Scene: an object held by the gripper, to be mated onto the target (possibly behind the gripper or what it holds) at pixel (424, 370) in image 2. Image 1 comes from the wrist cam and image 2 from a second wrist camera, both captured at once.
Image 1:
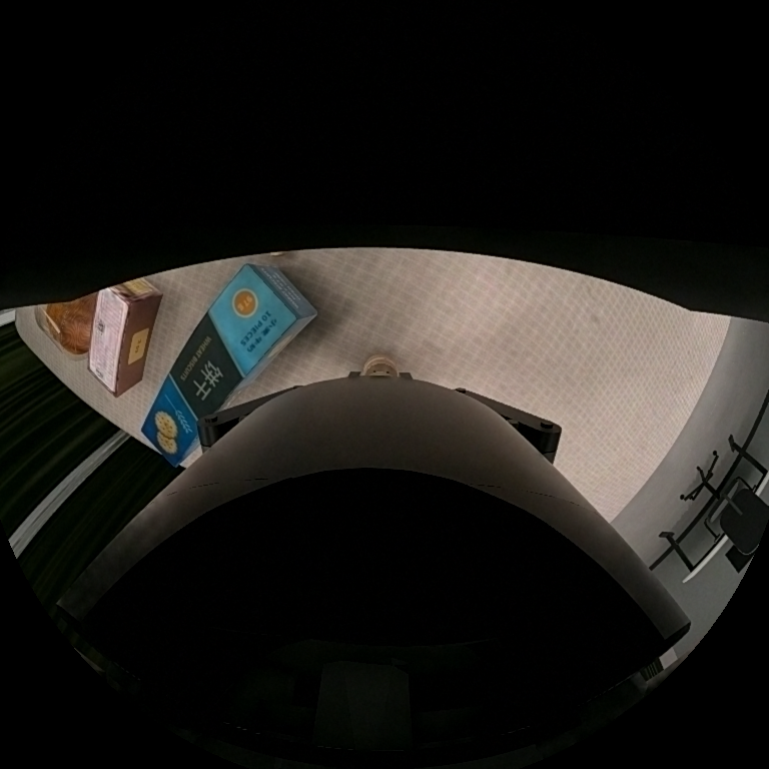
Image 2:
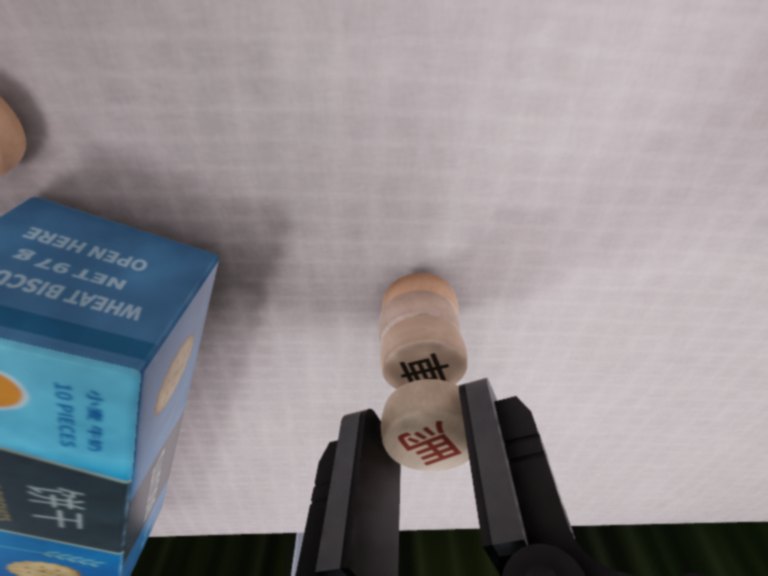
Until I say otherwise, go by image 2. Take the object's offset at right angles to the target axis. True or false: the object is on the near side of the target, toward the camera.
False
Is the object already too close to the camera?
No
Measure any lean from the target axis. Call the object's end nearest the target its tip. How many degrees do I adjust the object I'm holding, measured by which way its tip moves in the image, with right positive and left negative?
-3°
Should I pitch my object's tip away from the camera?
No.
